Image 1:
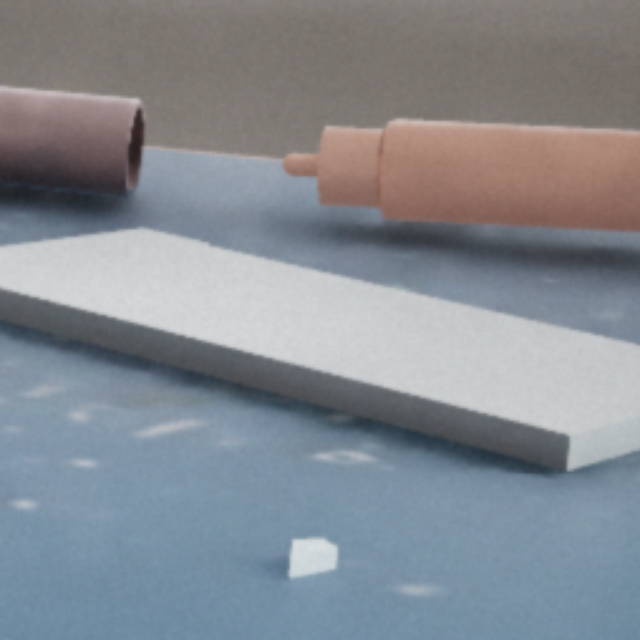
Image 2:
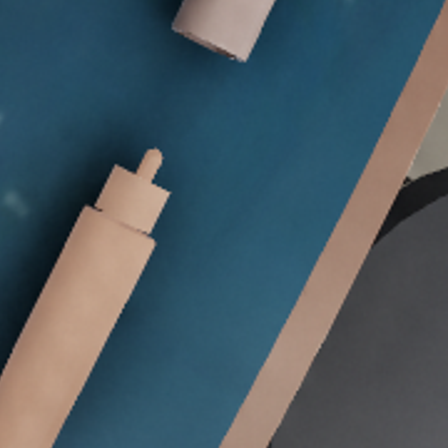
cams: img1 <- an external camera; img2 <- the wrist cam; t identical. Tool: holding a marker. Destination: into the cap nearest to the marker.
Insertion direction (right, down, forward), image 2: [0.42, -0.89, -0.18]
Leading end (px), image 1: (282, 164)
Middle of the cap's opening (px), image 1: (135, 148)
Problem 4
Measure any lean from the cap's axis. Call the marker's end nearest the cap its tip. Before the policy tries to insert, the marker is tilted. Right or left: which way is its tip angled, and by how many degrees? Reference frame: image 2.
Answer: Right, 2 degrees
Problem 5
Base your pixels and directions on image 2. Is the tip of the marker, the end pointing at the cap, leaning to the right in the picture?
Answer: Yes
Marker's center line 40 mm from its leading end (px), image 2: (37, 387)
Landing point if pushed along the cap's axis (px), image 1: (135, 149)
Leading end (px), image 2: (157, 149)
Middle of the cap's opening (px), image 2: (207, 44)
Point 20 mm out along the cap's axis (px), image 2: (149, 166)
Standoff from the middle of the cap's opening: 17.2 mm
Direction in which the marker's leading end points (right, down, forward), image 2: [0.45, -0.89, -0.11]
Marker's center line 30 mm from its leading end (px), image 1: (545, 177)
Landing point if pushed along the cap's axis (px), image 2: (207, 44)
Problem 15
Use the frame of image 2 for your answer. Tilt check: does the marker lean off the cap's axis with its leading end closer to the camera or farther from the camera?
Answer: Farther
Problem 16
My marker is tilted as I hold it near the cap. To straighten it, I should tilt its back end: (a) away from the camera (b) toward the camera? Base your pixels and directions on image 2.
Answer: a
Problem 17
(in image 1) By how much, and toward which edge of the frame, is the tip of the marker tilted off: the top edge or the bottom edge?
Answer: 3° toward the bottom edge
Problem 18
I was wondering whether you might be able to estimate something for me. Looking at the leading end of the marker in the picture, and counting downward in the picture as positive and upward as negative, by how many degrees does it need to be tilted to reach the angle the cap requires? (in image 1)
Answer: -3°
